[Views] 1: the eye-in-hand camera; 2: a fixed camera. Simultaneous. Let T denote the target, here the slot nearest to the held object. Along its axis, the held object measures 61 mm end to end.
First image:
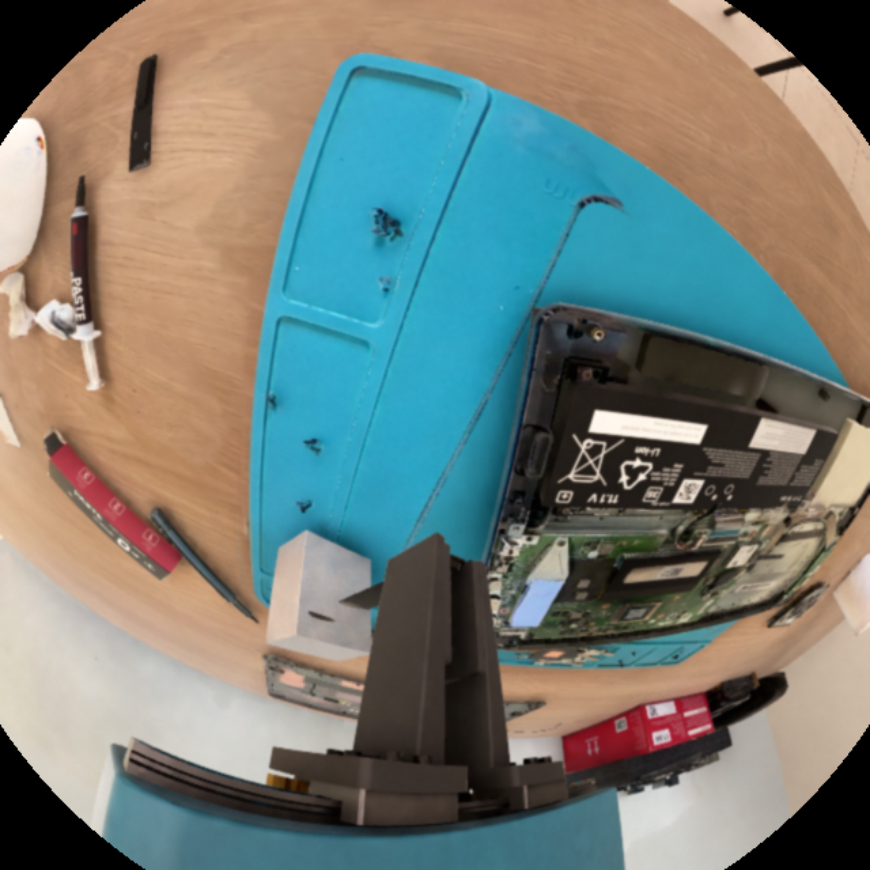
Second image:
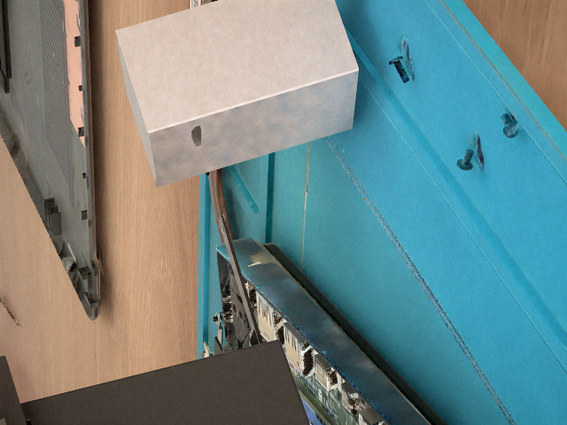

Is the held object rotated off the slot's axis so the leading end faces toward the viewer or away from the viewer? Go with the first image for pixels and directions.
away
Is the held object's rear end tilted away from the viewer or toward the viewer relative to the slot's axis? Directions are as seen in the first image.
toward
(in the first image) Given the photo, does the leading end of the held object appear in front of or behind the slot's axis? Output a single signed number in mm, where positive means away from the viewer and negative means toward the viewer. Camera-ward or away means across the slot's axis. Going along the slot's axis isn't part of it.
-1.9
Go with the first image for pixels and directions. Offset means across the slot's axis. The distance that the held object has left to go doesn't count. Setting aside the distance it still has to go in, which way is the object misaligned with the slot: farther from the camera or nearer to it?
Nearer
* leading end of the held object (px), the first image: (351, 606)
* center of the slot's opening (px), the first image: (321, 617)
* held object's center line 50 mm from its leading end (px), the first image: (435, 571)
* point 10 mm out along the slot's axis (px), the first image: (334, 613)
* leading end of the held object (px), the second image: (221, 222)
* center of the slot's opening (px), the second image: (196, 136)
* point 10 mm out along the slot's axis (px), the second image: (207, 170)
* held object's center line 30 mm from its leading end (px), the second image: (252, 326)
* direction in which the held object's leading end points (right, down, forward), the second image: [-0.27, -0.89, 0.36]
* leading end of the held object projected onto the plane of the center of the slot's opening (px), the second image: (193, 135)
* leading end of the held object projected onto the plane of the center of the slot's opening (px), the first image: (318, 618)
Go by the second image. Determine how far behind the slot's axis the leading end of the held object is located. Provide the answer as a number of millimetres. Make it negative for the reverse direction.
-1.8
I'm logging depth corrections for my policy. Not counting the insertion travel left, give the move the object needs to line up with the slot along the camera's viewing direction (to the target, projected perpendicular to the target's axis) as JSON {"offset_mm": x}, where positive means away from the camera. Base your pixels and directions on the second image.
{"offset_mm": 1.8}
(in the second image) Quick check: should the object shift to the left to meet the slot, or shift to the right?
It should shift to the right.
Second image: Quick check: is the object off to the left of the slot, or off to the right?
It's off to the left.
